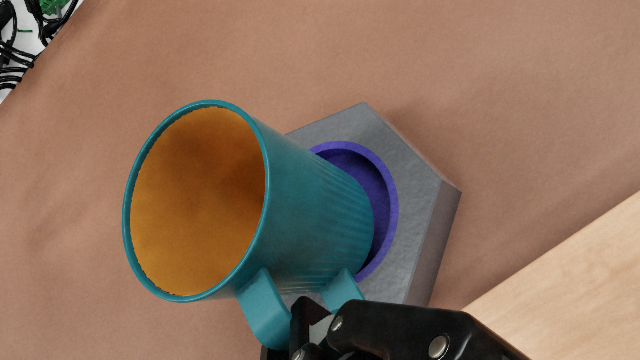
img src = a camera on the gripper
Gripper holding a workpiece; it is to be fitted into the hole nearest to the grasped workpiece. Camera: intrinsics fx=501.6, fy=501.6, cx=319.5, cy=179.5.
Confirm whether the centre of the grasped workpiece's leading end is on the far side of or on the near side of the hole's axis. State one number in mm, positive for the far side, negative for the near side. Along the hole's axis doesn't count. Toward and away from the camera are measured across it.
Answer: 2.8

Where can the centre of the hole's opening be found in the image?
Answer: (328, 213)

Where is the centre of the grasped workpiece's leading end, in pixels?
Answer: (319, 229)

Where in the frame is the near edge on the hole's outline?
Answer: (387, 229)

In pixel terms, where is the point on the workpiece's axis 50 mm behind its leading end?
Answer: (262, 215)

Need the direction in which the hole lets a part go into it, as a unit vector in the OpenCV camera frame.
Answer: [0.53, 0.22, 0.82]

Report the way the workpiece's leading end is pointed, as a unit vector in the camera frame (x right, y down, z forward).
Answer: [0.53, 0.21, 0.82]

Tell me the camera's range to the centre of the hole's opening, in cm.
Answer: 27.7 cm

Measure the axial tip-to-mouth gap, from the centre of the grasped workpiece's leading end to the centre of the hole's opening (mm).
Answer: 0.2 mm

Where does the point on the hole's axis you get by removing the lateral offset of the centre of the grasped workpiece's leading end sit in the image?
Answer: (328, 213)

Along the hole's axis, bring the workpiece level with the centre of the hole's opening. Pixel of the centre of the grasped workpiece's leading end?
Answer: (319, 229)
